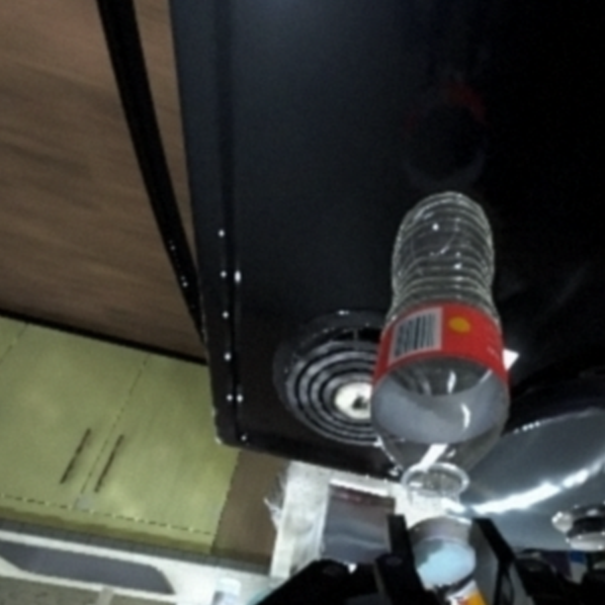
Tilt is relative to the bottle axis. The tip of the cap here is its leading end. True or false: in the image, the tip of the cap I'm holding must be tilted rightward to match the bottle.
True
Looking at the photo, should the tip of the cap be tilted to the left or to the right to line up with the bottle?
To the right.
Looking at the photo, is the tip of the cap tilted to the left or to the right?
To the left.
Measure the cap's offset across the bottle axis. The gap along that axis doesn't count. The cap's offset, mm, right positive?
1.7 mm
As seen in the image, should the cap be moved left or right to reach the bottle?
Left
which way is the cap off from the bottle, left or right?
right
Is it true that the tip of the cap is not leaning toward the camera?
Yes
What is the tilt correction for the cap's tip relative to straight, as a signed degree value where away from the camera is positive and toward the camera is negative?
-21°
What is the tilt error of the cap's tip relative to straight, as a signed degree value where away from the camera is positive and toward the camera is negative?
+21°
